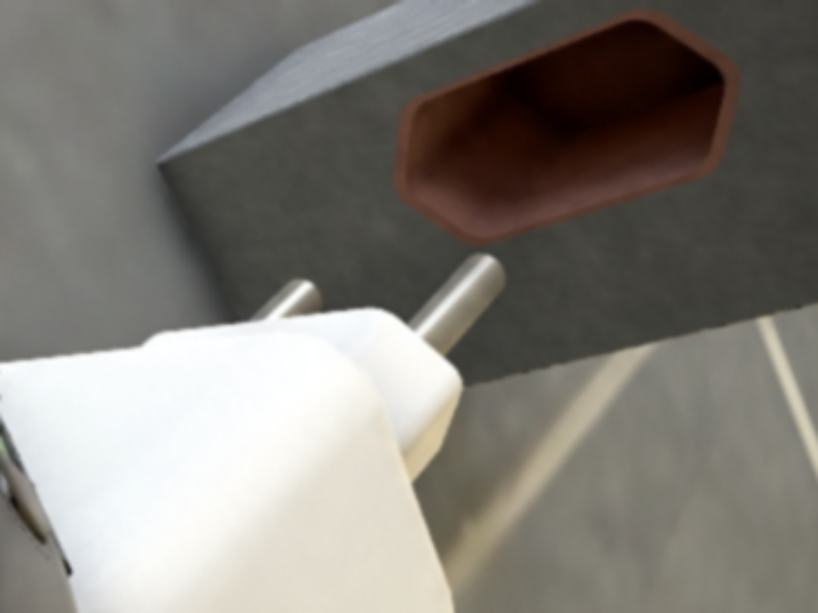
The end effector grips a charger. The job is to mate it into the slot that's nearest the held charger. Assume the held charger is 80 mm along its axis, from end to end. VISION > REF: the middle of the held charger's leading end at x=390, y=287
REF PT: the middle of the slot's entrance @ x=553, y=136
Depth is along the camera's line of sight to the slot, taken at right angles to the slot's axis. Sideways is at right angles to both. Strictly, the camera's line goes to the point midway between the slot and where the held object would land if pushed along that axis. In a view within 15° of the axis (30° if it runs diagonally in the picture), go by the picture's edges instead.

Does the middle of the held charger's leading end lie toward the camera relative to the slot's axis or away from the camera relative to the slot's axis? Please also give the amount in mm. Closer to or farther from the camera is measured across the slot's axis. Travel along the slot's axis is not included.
away, 6.0 mm
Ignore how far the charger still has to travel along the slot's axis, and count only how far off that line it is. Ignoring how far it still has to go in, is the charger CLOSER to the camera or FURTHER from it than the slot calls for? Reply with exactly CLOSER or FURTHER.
FURTHER
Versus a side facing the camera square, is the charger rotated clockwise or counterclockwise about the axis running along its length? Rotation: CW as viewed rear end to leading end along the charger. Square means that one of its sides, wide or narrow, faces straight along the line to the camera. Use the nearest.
clockwise
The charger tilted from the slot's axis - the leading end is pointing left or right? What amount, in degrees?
right, 1°
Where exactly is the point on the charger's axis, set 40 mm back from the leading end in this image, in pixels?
x=132, y=553
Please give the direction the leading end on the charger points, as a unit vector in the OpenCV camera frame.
[0.54, -0.56, 0.62]
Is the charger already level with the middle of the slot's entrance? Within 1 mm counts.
no
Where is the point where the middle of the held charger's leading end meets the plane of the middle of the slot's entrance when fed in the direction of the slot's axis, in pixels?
x=502, y=167
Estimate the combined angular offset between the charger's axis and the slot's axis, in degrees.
1°
